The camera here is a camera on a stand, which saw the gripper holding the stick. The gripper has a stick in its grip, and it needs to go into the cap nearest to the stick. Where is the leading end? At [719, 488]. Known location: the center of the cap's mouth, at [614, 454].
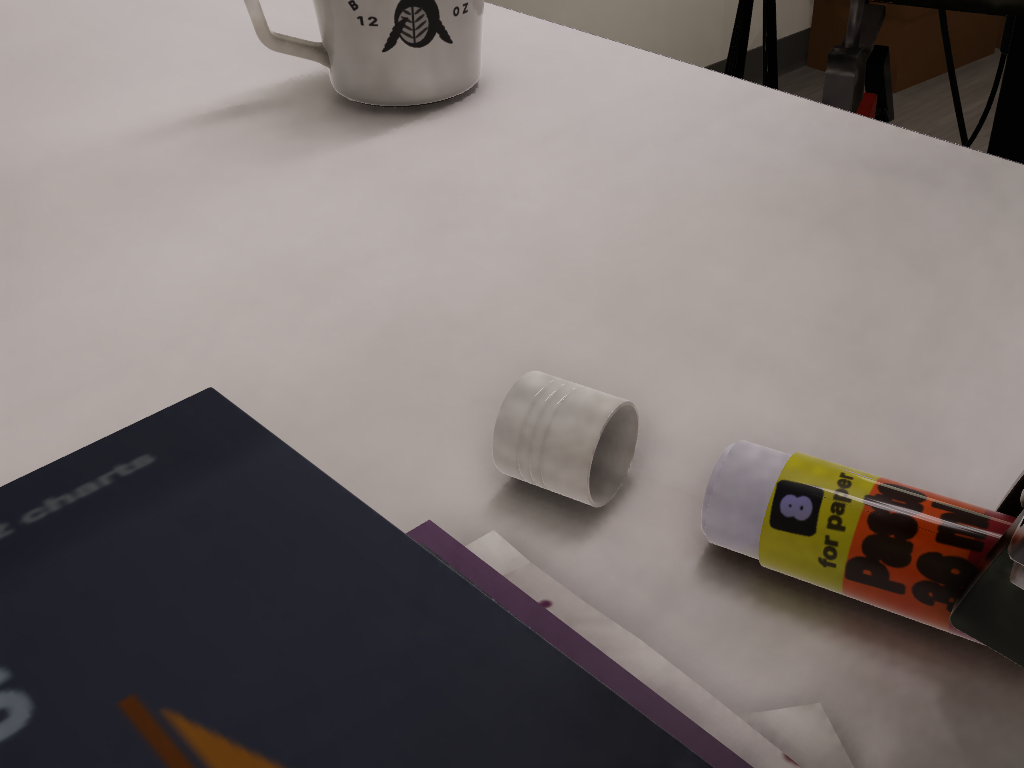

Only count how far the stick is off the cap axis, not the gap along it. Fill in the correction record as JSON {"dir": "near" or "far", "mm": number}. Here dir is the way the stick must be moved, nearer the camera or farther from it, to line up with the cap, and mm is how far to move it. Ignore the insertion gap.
{"dir": "near", "mm": 3.0}

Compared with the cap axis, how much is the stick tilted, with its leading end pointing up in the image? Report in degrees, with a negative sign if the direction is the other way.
-1

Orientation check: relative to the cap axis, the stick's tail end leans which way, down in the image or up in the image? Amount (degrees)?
Up, 1 degree

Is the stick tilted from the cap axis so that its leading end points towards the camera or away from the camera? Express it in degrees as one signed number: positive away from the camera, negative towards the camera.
0
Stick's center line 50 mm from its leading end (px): [922, 555]
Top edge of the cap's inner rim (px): [631, 405]
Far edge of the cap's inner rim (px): [631, 460]
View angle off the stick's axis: 75 degrees
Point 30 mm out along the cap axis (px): [722, 491]
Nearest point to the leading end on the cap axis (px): [715, 489]
